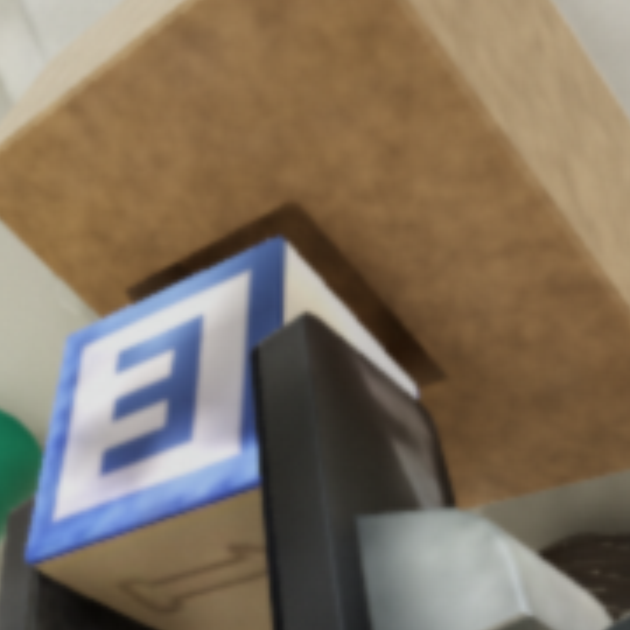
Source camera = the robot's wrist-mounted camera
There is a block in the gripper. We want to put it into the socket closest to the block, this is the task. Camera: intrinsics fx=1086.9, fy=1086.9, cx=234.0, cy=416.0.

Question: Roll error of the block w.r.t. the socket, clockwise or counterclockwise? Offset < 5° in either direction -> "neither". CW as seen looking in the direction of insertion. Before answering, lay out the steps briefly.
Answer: Across its leading end, its midline runs from (146, 401) to (355, 314)
Matched to the socket, that would run from (157, 410) to (344, 304)
So it's rolled about 8° clockwise
Answer: clockwise
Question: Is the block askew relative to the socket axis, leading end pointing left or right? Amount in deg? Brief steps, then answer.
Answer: Leading end at (244, 360)
20 mm back along its center line: (236, 505)
If it were straight, that would be at (186, 491)
The difference has a component of 51.7 px right
At about 9.42 px/mm, that's 51.7 / 9.42 = 5.5 mm
Its back end leans asin(5.5 / 20) = 16° that way, so its leading end points left
Answer: left, 16°
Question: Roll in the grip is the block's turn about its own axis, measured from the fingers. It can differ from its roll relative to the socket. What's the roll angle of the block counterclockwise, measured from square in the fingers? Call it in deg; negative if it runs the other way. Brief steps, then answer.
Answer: Across its leading end, its midline runs from (146, 401) to (355, 314)
Square in the fingers, that would run from (155, 409) to (346, 305)
So it's rolled about 7° clockwise
Answer: -7
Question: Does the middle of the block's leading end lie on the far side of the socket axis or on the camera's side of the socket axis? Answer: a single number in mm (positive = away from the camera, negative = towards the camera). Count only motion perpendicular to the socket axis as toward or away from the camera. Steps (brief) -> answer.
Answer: Leading end at (244, 360), socket at (281, 333)
Gap along the axis ≈ 12.6 mm
Pushed straight in, it lands at (276, 290)
Its miss has a component of 37.6 px towards the camera
Scale that way ≈ 5.46 px/mm
Offset = 37.6 / 5.46 = 6.9 mm
Answer: -6.9
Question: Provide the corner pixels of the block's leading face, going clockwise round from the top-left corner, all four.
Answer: (64, 334), (280, 230), (419, 386), (217, 460)
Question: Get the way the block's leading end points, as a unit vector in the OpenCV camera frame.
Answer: [0.05, -0.80, 0.60]
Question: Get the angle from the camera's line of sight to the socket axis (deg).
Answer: 47°
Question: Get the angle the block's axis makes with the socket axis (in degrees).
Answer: 16°
